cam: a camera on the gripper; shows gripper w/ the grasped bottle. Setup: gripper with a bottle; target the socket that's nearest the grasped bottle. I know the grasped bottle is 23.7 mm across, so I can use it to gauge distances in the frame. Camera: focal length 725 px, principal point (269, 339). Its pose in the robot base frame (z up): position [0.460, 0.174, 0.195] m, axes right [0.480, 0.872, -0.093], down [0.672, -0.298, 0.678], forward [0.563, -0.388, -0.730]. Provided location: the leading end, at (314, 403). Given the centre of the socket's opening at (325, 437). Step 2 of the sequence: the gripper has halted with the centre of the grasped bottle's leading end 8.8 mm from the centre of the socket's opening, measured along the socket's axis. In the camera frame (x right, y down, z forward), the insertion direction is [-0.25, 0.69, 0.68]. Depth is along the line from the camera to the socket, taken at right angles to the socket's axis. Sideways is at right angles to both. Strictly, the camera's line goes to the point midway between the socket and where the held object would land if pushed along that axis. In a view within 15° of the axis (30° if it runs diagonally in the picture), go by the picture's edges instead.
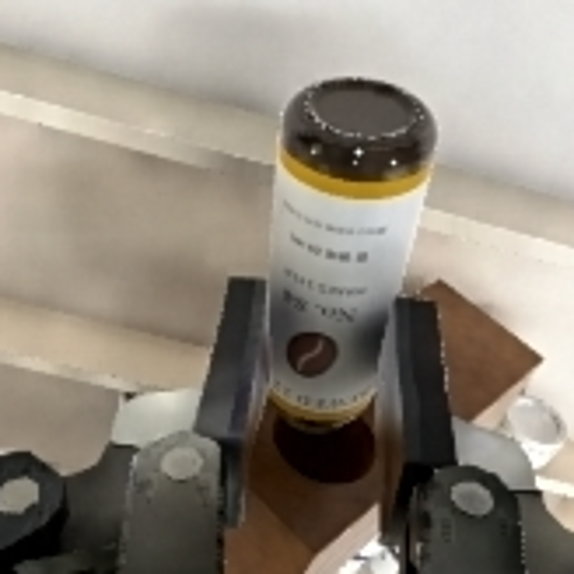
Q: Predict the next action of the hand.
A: Swing the bottle's rear end 9° to the right and 7° away from the viewer, pivoting on its leading end. Shift the bottle 5.4 mm to the right. Then push it straight in.
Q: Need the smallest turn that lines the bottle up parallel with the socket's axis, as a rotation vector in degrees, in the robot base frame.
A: [-3, -3, -11]
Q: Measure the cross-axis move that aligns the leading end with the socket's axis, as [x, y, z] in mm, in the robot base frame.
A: [3.7, 3.8, 1.2]
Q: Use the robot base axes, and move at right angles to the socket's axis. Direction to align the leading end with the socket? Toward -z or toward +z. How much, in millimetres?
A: +z, 1.2 mm
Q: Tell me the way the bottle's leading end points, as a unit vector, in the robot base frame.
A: [0.84, -0.54, -0.07]
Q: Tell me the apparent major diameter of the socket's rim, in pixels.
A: 111 px
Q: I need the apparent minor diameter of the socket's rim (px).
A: 81 px
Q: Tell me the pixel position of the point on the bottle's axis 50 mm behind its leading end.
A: (345, 214)
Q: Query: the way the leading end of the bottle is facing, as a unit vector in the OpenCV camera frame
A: [-0.06, 0.68, 0.73]
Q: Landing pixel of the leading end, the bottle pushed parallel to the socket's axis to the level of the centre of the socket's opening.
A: (302, 428)
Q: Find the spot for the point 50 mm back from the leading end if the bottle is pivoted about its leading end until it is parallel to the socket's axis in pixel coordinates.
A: (401, 213)
